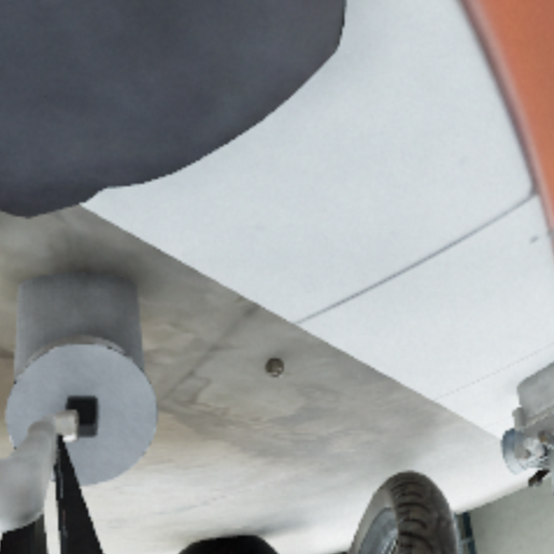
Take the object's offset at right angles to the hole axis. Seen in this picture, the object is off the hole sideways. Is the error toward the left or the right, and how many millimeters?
Toward the left, 5 mm
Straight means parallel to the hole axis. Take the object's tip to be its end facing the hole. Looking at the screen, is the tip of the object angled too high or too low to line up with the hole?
Too low
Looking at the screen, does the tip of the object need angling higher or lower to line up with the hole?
Higher
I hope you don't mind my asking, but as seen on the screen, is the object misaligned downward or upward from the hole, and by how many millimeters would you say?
Downward, 3 mm
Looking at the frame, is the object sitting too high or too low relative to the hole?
Too low
